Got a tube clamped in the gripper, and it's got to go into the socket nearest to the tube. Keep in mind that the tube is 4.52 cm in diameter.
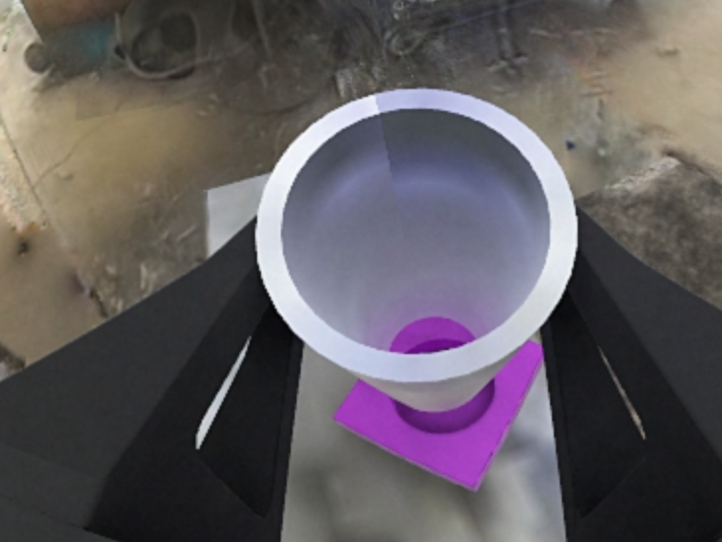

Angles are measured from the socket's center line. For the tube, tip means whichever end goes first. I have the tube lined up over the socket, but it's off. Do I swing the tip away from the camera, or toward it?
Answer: Toward the camera.
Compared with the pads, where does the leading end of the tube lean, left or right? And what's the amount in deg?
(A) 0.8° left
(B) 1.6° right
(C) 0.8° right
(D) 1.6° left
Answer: B
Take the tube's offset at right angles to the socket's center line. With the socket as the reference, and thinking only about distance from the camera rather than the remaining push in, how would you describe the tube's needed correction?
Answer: Closer to the camera
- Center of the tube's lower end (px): (434, 359)
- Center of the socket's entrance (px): (441, 385)
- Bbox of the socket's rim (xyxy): [388, 339, 495, 433]
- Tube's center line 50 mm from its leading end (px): (431, 342)
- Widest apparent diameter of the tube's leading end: 112 px
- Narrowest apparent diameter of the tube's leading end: 103 px
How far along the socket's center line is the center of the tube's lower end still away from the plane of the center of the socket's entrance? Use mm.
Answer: Unclear from this far: roughly 0 to 25 mm. A closer look would help.
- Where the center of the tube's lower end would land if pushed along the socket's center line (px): (439, 374)
